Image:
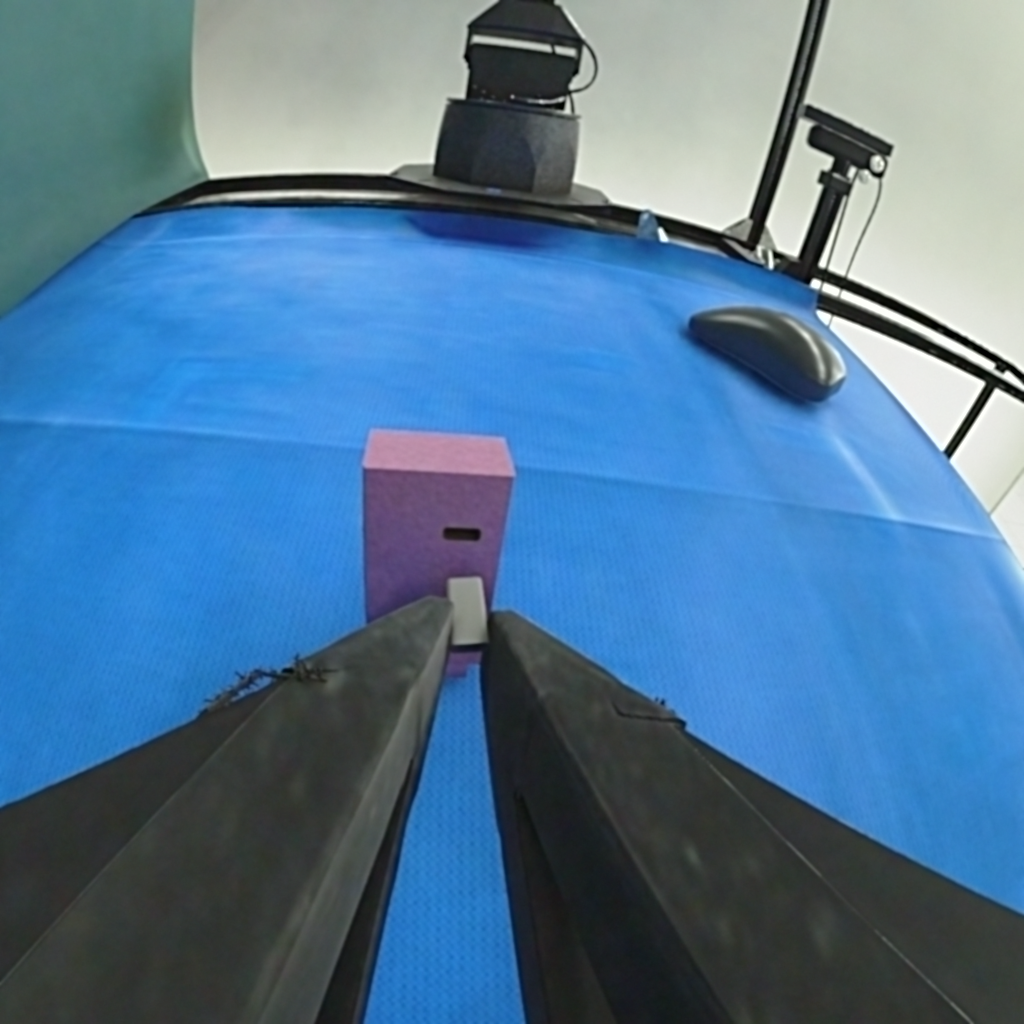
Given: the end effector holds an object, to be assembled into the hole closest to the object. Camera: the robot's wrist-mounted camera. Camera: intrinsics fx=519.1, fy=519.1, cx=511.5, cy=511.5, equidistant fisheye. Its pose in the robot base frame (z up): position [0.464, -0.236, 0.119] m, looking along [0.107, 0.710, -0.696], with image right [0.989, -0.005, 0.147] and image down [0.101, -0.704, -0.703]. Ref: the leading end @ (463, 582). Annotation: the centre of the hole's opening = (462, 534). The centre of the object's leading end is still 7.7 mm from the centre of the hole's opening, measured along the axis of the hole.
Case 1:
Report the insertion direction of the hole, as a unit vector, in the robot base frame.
[-0.11, 0.97, -0.23]

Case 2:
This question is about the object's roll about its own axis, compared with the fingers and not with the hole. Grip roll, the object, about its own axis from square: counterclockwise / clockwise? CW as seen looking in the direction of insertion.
Counterclockwise

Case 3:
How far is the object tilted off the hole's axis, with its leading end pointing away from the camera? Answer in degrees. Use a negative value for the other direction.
1

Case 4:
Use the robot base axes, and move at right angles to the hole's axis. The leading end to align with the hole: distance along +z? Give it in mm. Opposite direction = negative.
3.0

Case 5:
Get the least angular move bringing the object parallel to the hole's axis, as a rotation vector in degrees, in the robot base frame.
[1, 0, 1]

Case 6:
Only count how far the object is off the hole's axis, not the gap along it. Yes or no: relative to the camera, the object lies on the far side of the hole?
Yes

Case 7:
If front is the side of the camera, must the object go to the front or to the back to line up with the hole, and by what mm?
To the front, 3.0 mm.

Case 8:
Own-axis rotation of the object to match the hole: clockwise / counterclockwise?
Clockwise

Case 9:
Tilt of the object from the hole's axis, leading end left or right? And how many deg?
Right, 1°

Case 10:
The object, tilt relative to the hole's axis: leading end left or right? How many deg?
Right, 1°

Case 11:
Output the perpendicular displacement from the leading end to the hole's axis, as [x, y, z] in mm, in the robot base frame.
[0.0, 0.7, 3.0]

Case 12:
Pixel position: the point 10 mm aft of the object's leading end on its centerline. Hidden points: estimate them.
(468, 631)

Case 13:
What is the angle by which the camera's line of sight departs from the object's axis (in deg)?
39°

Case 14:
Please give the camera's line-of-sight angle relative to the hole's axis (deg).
35°

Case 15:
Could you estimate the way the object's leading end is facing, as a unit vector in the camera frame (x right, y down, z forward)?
[-0.13, -0.52, 0.85]

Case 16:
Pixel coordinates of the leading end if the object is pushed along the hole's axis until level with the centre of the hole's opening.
(460, 550)
